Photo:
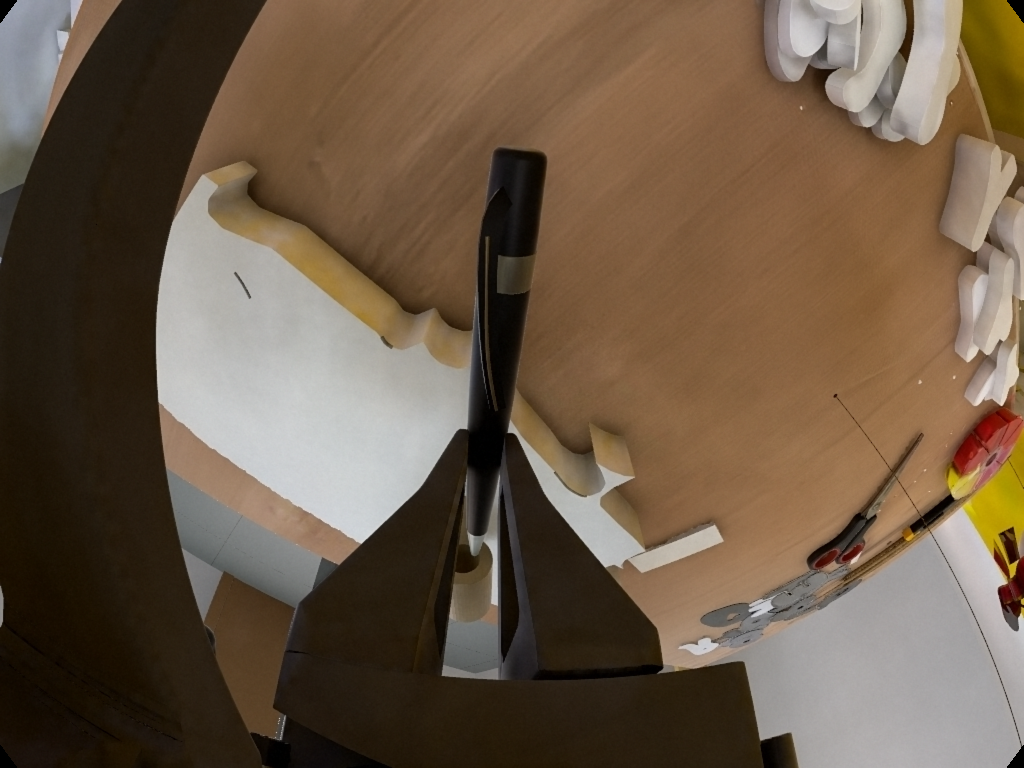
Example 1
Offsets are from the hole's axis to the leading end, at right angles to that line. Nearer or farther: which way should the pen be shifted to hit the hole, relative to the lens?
Nearer
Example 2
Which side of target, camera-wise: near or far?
Far.
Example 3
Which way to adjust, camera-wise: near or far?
Near.
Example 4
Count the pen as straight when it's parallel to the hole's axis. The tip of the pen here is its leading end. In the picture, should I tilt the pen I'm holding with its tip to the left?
No
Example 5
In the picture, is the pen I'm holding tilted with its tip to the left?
Yes
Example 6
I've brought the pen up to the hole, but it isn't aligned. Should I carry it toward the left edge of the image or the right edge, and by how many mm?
The left edge, 4.9 mm
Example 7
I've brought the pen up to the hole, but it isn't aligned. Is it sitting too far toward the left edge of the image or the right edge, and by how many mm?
The right edge, 4.9 mm
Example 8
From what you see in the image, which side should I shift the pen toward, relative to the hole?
The left
